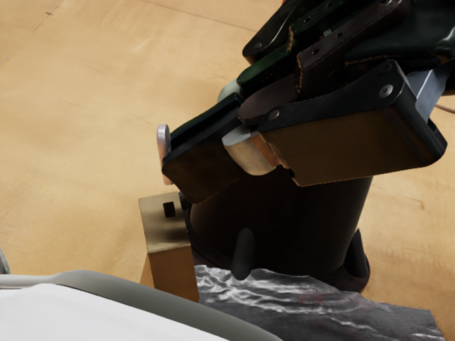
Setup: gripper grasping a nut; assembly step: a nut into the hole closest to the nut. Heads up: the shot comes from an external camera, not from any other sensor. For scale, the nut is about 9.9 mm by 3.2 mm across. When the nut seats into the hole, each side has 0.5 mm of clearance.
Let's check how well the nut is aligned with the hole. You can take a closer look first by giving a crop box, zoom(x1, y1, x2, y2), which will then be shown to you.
zoom(120, 100, 270, 250)
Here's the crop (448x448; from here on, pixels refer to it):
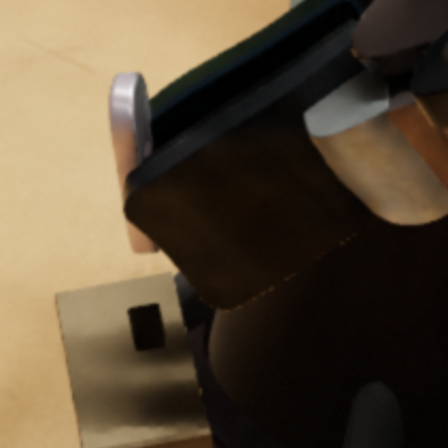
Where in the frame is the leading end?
(150, 245)
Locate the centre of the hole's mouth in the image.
(147, 327)
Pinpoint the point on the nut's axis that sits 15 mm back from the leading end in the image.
(134, 143)
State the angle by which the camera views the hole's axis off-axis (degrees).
57.5
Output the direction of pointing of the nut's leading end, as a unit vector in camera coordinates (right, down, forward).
[0.11, 0.85, 0.51]
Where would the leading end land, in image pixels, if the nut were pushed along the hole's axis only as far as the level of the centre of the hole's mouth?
(169, 353)
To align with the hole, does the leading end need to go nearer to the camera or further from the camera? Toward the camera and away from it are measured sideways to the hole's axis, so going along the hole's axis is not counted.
further
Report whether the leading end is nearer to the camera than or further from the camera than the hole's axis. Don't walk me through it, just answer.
nearer
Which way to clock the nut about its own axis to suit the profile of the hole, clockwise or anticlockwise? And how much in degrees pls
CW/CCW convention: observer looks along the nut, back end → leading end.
16.2° anticlockwise
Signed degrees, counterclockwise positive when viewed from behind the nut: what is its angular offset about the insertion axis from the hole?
-16.2
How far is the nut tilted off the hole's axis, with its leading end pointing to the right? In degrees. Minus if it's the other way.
-0.4
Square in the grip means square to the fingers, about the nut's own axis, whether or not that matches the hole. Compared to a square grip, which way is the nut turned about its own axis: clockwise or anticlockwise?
clockwise
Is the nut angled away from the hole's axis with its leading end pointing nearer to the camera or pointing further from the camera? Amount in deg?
0.0°
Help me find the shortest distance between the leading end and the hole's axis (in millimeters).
7.4
